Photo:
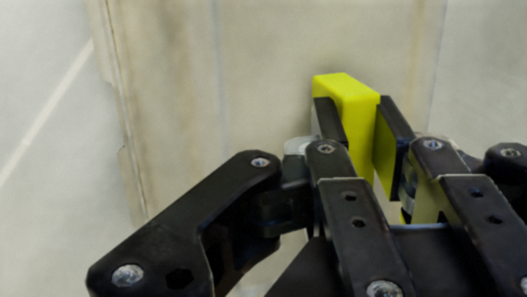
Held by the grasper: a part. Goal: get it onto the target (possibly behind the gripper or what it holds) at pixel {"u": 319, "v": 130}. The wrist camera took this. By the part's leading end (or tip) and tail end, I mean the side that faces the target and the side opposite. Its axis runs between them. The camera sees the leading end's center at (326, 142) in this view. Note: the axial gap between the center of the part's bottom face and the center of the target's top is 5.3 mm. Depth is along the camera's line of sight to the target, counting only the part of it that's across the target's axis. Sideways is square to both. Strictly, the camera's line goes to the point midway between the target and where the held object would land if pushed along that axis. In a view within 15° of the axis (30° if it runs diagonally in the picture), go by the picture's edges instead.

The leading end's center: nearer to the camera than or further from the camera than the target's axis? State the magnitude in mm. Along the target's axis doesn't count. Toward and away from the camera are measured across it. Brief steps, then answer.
Leading end at (326, 142), target at (319, 130)
Gap along the axis ≈ 5.3 mm
Pushed straight on, it lands at (320, 136)
Its miss has a component of 5.5 px further from the camera
Scale that way ≈ 1.93 px/mm
Offset = 5.5 / 1.93 = 2.8 mm
Answer: 2.8 mm further
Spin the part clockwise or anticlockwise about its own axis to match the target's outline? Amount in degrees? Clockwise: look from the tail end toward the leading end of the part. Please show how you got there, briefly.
Across its leading end, its midline runs from (310, 144) to (341, 139)
Matched to the target, that would run from (310, 145) to (341, 139)
So it's rolled about 1° clockwise
Answer: 1° anticlockwise
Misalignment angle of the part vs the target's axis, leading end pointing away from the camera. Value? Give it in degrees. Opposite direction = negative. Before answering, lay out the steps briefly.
If it were straight, the part would be seen about 37° from end-on
It's seen about 34° from end-on
Its tail end leans 37 - 34 = 3° nearer to the camera, so its leading end points further from the camera
Answer: 3
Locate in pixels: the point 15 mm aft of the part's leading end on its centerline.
(341, 157)
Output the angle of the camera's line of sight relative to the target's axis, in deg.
36
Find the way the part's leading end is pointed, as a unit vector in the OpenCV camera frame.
[-0.28, -0.40, 0.87]
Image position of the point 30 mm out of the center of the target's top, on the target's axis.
(352, 165)
